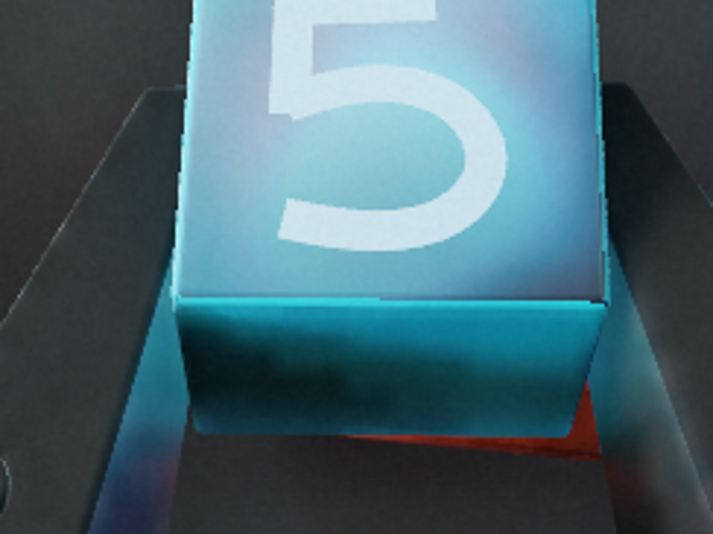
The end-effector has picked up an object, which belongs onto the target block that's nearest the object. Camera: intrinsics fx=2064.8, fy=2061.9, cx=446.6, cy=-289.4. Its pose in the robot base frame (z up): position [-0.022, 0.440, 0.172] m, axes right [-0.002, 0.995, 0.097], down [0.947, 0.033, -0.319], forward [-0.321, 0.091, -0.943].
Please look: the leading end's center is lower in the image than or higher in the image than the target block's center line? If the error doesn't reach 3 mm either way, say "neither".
neither

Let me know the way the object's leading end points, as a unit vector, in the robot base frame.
[0.30, 0.05, -0.95]

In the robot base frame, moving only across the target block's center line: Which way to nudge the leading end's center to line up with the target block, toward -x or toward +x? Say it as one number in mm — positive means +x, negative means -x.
0

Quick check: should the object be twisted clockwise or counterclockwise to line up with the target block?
clockwise

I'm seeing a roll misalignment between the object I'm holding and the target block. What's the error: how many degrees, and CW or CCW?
4.5° CCW

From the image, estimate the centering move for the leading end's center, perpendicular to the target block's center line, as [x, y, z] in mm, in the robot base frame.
[0.1, 6.3, 0.0]

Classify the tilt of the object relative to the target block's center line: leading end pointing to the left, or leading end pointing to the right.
Right

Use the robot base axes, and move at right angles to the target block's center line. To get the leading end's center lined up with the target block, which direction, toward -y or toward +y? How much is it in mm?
+y, 6 mm

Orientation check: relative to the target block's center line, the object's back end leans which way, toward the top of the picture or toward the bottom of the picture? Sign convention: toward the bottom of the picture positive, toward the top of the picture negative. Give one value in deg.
-17.3

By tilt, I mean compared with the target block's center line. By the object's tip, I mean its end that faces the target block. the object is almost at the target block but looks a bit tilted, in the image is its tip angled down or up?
its tip is angled down.

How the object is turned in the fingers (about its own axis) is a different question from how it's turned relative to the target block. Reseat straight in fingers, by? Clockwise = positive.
-1.7°

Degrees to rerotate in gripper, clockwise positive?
-1.7°

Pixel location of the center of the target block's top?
(450, 265)

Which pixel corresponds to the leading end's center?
(385, 256)

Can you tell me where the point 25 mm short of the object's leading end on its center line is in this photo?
(392, 129)

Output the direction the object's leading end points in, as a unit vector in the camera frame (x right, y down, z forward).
[-0.05, 0.59, 0.81]

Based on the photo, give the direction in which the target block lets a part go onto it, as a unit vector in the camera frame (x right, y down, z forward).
[-0.10, 0.32, 0.94]

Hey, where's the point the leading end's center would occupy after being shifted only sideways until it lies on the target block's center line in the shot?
(461, 259)

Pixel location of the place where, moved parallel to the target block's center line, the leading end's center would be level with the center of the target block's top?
(378, 263)
